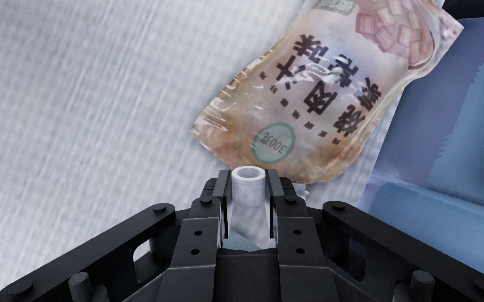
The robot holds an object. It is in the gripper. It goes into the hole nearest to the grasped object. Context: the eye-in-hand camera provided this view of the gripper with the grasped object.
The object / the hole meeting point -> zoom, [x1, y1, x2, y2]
[170, 160, 300, 290]
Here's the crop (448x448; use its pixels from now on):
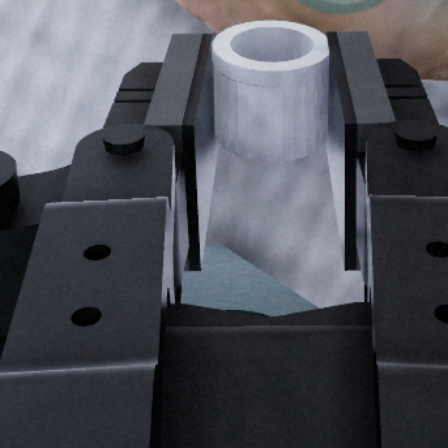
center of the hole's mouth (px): (228, 331)
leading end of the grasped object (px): (270, 134)
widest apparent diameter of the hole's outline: 119 px
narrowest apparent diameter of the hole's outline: 47 px
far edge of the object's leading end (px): (269, 106)
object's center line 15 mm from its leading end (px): (271, 52)
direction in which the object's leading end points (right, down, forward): [0.00, 0.94, 0.35]
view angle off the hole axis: 68°
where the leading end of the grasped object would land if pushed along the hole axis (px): (269, 332)
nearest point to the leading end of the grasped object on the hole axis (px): (228, 133)
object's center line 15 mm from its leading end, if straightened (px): (271, 44)

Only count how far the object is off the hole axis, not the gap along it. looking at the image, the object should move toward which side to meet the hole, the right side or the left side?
the left side

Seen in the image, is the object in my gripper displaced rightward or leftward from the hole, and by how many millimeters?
Rightward, 7 mm

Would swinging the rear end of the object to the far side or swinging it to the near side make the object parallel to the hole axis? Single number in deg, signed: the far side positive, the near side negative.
20
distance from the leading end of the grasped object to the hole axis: 7 mm
